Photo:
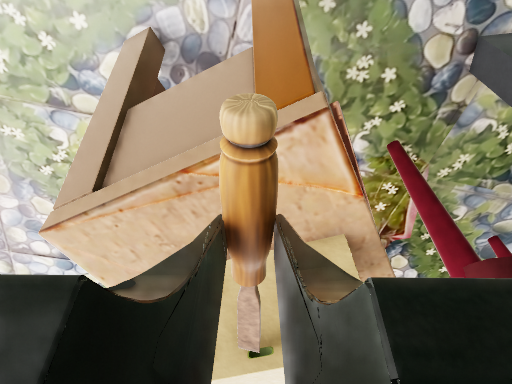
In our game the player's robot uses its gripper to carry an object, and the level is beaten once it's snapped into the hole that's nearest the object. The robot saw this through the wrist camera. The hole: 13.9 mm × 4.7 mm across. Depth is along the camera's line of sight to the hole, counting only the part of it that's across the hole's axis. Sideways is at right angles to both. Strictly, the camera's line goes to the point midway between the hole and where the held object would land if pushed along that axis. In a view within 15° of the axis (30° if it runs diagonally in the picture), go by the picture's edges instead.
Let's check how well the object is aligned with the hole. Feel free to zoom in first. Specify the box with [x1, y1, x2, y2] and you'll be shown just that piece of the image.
[200, 284, 300, 384]
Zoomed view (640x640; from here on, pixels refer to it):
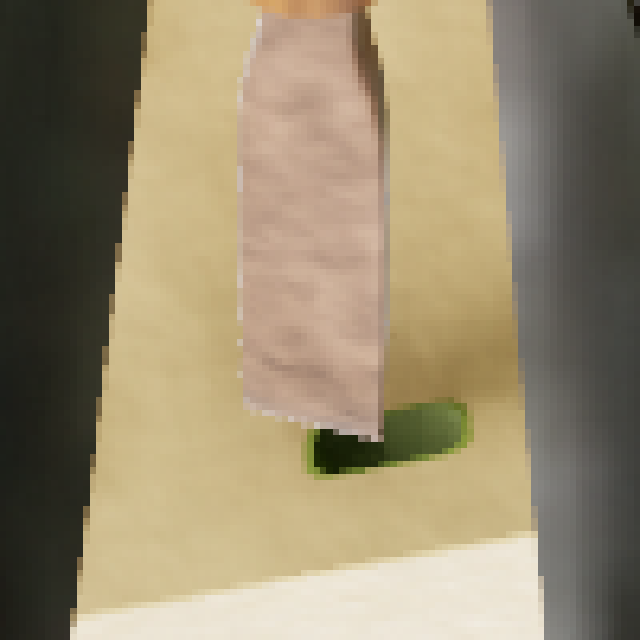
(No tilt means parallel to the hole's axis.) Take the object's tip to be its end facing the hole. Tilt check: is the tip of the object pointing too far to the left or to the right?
left
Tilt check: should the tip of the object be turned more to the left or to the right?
right
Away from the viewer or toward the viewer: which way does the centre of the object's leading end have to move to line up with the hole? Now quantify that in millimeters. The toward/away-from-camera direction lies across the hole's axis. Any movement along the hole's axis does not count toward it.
3.0 mm toward
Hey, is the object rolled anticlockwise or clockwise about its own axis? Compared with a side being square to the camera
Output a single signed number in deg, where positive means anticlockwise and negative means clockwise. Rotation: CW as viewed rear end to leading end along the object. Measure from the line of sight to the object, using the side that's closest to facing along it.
-14
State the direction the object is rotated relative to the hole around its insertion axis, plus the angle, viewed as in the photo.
clockwise, 17°
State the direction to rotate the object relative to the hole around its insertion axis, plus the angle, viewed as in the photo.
counterclockwise, 17°
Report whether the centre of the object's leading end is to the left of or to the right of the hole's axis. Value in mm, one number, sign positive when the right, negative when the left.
-5.0
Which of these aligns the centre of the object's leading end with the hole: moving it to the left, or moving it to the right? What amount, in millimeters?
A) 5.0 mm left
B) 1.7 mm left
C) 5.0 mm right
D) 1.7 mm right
C
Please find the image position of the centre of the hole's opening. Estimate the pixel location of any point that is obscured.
[387, 438]
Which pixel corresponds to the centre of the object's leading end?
[313, 422]
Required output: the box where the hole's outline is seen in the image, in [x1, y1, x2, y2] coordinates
[313, 404, 461, 472]
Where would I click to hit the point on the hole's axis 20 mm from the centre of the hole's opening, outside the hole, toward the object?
[329, 332]
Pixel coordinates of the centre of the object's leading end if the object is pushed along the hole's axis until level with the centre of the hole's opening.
[325, 443]
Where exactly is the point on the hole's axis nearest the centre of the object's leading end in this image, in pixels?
[375, 417]
